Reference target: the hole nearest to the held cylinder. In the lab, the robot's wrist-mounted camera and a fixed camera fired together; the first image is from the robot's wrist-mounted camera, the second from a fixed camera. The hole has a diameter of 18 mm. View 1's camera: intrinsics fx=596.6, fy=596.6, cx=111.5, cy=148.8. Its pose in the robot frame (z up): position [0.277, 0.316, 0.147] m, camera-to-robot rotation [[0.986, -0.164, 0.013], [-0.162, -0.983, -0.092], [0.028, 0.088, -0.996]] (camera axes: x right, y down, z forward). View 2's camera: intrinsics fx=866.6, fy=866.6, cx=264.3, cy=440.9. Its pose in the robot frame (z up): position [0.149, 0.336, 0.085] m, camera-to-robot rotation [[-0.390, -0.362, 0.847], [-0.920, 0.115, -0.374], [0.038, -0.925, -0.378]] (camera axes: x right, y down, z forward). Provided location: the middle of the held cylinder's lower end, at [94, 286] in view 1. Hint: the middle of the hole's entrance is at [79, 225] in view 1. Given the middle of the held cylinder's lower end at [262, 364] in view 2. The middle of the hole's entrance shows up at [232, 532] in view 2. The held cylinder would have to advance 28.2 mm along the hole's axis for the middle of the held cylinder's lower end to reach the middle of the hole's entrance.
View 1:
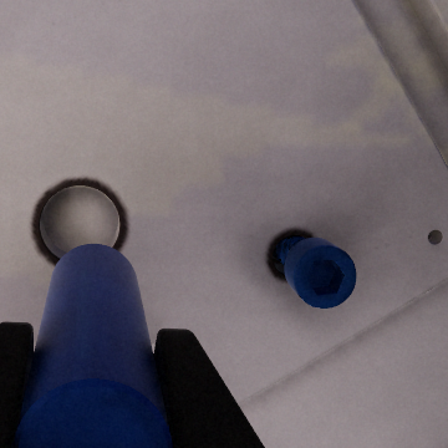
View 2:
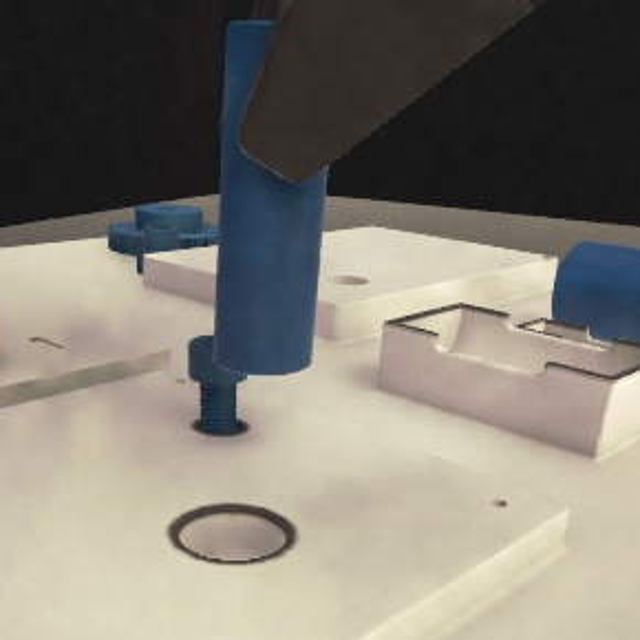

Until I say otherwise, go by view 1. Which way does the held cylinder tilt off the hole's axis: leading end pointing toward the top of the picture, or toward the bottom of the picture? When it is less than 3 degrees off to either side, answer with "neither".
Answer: neither
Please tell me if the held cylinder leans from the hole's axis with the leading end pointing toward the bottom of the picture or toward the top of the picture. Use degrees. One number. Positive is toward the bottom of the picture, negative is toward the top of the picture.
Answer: -1
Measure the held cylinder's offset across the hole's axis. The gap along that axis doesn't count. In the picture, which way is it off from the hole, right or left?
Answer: right
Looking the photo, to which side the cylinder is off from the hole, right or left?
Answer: Right
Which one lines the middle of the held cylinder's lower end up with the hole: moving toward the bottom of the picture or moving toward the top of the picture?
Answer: Up
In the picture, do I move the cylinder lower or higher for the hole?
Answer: Move it higher in the picture.
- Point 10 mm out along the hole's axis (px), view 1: [78, 236]
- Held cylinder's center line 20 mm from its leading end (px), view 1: [94, 333]
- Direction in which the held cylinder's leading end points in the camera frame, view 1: [-0.03, -0.11, 0.99]
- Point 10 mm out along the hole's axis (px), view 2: [234, 478]
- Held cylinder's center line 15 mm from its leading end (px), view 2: [268, 271]
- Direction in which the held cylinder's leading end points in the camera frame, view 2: [-0.06, 0.93, 0.37]
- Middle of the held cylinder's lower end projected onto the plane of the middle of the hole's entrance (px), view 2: [256, 521]
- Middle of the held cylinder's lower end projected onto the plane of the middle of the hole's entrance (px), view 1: [94, 246]
